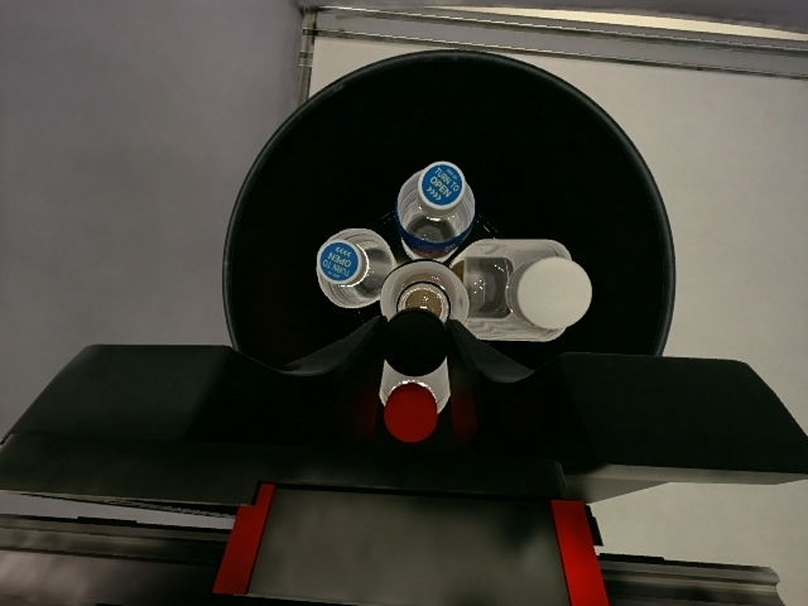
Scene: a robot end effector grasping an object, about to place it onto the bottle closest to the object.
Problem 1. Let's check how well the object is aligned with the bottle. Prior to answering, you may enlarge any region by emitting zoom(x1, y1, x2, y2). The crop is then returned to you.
zoom(330, 280, 470, 420)
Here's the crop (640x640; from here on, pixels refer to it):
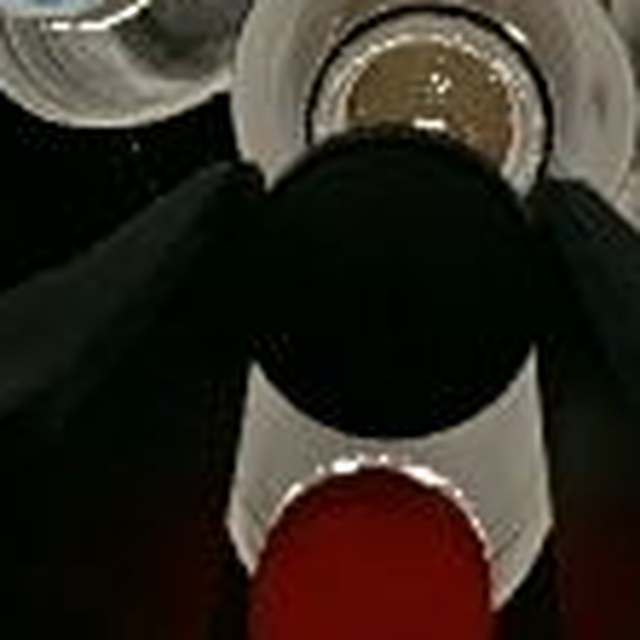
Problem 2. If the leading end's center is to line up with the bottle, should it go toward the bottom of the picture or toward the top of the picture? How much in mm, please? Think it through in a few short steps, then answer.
Leading end at x=392, y=267, bottle at x=427, y=135
Gap along the axis ≈ 18.3 mm
Pushed straight on, it lands at x=397, y=239
Its miss has a component of 104.0 px toward the bottom of the picture
Scale that way ≈ 8.6 px/mm
Offset = 104.0 / 8.6 = 12.1 mm
=> up, 12.1 mm
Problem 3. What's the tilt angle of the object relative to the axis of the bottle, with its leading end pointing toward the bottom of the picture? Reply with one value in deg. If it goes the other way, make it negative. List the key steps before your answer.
Leading end at x=392, y=267
10 mm back along its center line: x=388, y=289
If it were straight, that would be at x=388, y=286
The difference has a component of 2.8 px toward the bottom of the picture
At about 10.37 px/mm, that's 2.8 / 10.37 = 0.3 mm
Its rear end leans asin(0.3 / 10) = 2° that way, so its leading end points toward the top of the picture
=> -2
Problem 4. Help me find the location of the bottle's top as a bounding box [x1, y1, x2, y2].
[319, 27, 535, 242]
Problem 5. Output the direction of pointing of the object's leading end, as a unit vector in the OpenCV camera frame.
[0.07, -0.09, 0.99]
